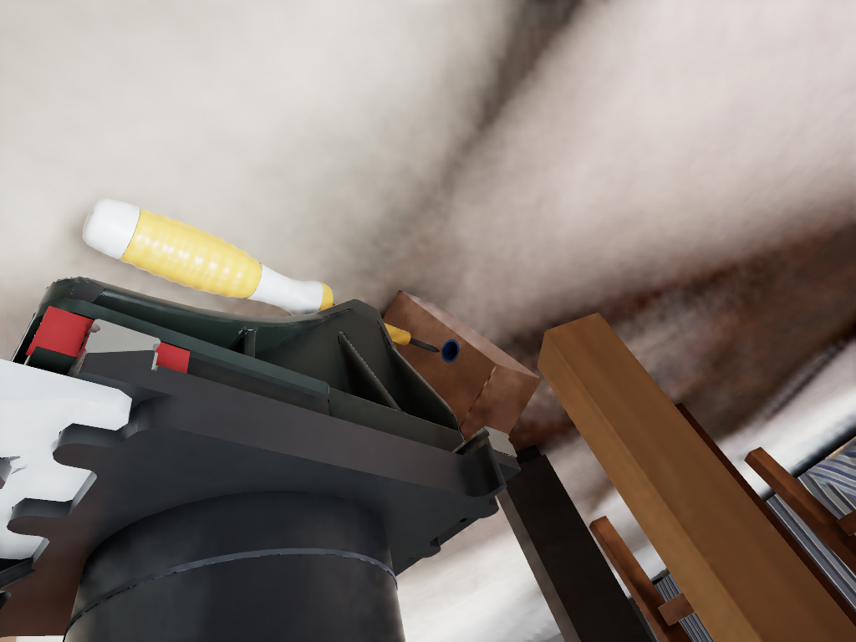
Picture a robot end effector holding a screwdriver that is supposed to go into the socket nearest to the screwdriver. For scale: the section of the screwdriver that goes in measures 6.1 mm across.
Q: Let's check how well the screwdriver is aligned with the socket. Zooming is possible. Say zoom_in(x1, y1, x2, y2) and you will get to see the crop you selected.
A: zoom_in(380, 310, 480, 410)
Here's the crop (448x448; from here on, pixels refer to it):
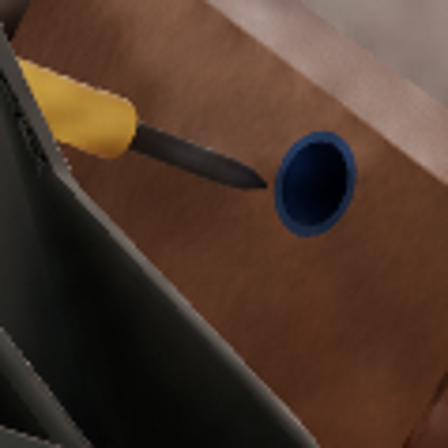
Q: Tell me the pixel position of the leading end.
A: (265,185)
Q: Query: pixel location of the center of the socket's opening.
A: (314,183)
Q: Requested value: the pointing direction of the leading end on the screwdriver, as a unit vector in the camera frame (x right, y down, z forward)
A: [0.70, 0.30, 0.65]
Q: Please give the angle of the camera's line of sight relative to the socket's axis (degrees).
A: 43 deg
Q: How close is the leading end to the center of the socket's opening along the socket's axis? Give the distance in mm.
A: 4.7 mm
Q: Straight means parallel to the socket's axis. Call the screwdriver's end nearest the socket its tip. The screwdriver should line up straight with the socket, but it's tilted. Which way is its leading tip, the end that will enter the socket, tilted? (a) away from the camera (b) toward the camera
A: b
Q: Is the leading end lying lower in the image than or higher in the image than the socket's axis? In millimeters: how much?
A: Lower, 1.8 mm
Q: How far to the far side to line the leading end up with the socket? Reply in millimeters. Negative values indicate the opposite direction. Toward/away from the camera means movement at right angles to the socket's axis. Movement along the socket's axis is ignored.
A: -2.0
